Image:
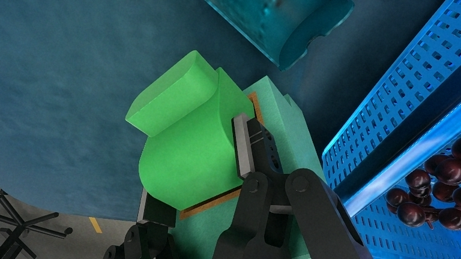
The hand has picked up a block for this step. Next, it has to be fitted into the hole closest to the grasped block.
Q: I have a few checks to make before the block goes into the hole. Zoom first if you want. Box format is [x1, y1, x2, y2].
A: [110, 49, 320, 259]
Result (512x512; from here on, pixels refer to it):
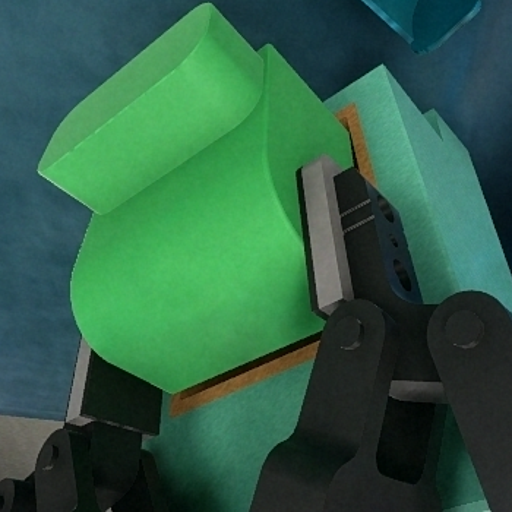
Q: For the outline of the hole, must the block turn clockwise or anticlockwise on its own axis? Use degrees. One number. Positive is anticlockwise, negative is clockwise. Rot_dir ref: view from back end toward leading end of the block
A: 1
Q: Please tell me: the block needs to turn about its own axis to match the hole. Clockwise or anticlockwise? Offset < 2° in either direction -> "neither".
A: neither
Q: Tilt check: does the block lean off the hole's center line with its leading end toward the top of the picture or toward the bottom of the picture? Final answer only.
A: Down
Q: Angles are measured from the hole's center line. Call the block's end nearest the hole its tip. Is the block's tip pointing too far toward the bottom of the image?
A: Yes
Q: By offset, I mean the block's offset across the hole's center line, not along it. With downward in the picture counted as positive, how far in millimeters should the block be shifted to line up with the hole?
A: -2 mm
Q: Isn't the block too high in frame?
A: No
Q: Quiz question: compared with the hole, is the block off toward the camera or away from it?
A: Toward it
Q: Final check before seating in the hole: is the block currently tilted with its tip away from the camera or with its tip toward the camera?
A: It is tilted with its tip 5° toward the camera.
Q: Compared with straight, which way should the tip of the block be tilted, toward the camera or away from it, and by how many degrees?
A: Away from the camera, 5°
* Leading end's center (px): (265, 255)
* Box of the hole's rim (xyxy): [180, 115, 392, 400]
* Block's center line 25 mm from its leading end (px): (203, 205)
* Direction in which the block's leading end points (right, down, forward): [0.61, 0.57, 0.55]
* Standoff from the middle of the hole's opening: 4 mm
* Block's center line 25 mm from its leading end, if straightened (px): (202, 212)
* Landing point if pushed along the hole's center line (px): (275, 261)
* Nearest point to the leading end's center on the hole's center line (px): (258, 243)
